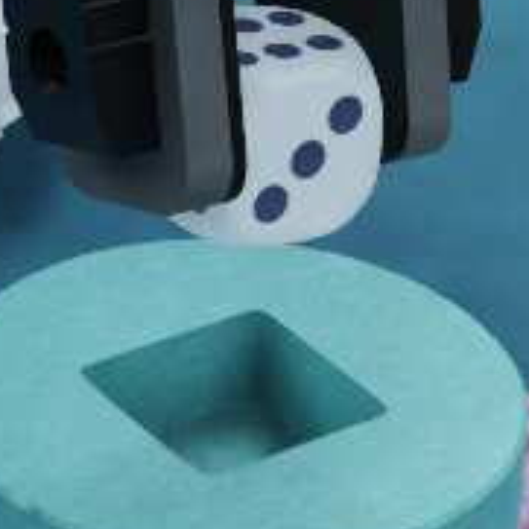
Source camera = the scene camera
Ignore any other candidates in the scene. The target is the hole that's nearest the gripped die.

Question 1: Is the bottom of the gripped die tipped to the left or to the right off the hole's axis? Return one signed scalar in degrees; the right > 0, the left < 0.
+1
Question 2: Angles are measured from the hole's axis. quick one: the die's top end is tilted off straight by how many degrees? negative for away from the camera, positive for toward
-6°
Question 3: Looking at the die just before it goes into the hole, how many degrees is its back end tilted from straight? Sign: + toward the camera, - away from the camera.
-6°
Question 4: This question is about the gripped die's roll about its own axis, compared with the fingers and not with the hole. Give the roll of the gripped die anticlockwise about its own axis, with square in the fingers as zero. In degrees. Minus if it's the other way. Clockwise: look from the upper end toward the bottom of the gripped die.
-2
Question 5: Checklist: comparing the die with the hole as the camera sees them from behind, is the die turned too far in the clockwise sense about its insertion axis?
Yes
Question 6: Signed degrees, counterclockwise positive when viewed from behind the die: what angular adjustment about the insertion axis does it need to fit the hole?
+3
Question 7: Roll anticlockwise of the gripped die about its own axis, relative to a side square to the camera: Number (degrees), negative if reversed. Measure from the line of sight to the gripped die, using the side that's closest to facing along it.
+34
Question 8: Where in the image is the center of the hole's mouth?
(233, 390)
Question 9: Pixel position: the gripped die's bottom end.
(253, 212)
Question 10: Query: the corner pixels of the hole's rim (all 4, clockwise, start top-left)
(72, 369), (260, 306), (394, 411), (204, 478)
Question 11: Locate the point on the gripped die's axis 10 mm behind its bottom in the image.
(257, 115)
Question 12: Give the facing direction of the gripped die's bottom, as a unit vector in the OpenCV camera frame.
[-0.05, 0.88, 0.46]
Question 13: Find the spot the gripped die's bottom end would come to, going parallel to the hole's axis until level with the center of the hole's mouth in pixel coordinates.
(242, 391)
